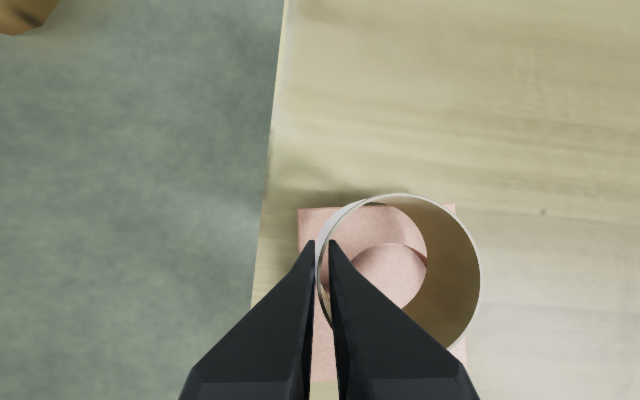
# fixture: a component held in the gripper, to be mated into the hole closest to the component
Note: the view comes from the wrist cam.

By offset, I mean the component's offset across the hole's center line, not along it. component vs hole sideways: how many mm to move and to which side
18.1 mm, right

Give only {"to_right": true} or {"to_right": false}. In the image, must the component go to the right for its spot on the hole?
{"to_right": true}

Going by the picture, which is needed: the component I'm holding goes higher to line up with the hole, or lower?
lower
